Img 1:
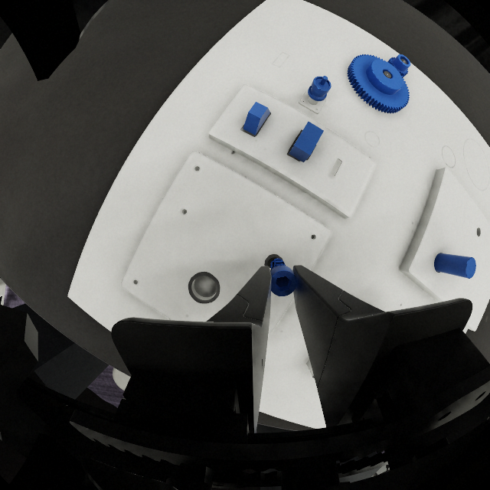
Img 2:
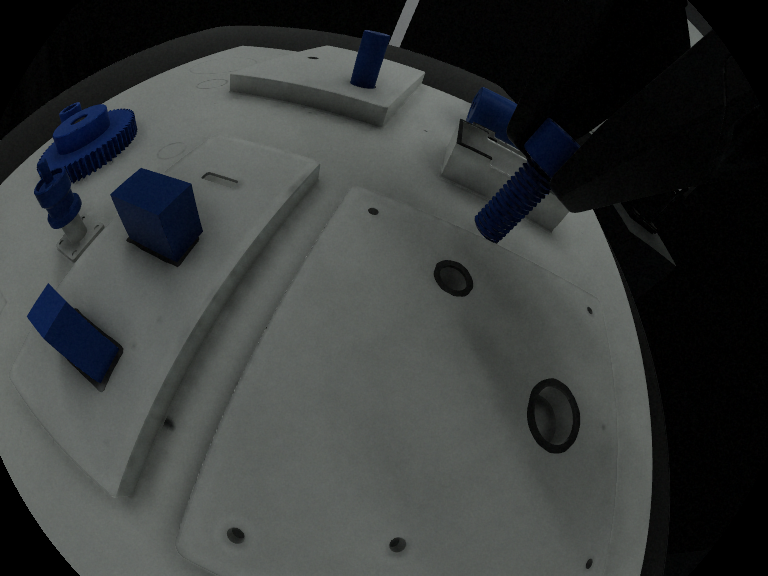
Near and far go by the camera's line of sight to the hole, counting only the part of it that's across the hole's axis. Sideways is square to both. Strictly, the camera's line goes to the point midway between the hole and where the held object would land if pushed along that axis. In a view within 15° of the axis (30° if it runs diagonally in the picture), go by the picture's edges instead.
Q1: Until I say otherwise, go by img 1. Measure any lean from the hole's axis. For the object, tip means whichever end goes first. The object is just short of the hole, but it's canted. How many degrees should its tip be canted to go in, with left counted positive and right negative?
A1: +3°
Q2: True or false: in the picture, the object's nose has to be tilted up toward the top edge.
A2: False
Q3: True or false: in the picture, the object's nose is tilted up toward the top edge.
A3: True
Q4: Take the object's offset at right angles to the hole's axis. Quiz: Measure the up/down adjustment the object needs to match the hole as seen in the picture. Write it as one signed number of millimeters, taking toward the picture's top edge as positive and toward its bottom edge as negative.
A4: -2.3 mm
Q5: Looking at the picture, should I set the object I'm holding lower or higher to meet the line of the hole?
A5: lower
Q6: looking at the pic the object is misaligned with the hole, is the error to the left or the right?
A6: to the left
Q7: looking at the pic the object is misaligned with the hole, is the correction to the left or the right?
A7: to the right
